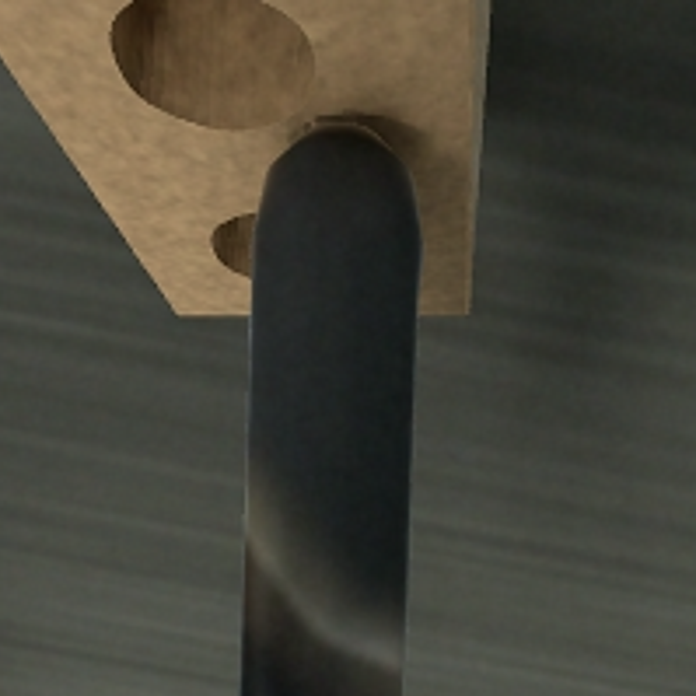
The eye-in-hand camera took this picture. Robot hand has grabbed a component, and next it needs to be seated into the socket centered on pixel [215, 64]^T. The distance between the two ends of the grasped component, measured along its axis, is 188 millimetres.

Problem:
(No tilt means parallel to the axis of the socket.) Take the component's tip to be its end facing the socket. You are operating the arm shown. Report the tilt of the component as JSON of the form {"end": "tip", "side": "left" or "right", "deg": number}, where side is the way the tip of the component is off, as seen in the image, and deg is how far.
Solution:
{"end": "tip", "side": "left", "deg": 2}

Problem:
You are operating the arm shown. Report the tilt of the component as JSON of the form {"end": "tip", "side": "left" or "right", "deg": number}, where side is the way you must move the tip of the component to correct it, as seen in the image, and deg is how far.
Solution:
{"end": "tip", "side": "right", "deg": 2}

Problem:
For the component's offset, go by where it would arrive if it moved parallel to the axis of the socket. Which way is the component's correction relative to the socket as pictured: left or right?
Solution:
Left

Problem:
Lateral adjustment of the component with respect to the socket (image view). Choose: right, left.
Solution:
Left

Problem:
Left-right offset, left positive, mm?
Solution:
-13 mm

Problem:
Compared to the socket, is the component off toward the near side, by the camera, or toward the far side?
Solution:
Toward the far side, 9 mm.

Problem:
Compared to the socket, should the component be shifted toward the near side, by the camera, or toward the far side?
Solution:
Toward the near side, 9 mm.

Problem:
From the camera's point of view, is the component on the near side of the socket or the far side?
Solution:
The far side.
